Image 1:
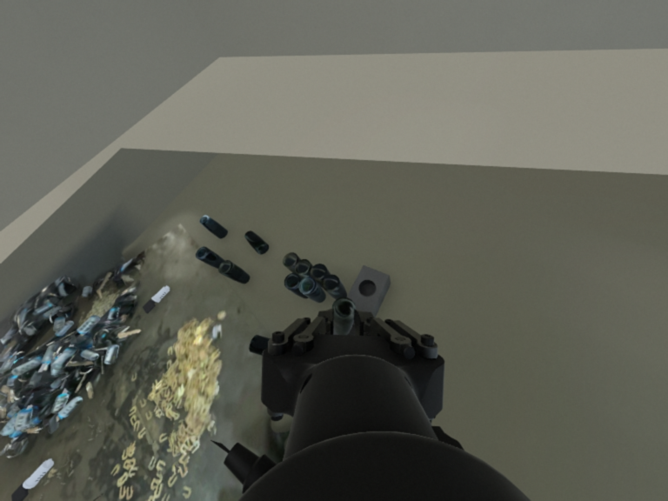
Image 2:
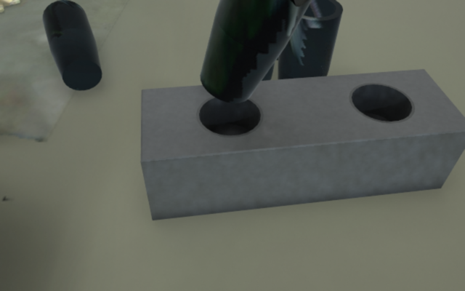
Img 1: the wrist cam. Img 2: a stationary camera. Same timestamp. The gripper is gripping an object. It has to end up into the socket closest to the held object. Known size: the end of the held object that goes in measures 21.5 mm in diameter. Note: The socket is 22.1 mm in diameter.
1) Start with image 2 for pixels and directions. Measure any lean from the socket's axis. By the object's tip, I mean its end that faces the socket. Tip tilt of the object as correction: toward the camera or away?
As correction, the tip should be tilted 5.5° toward the camera.
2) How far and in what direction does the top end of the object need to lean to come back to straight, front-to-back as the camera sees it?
5.5° away from the camera
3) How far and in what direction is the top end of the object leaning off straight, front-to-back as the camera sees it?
5.5° toward the camera
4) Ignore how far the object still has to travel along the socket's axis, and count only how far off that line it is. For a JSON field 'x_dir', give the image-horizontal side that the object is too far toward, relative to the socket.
left
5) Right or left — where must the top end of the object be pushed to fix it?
It must be pushed to the left.
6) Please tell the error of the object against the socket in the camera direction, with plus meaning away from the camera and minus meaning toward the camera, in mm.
+1 mm
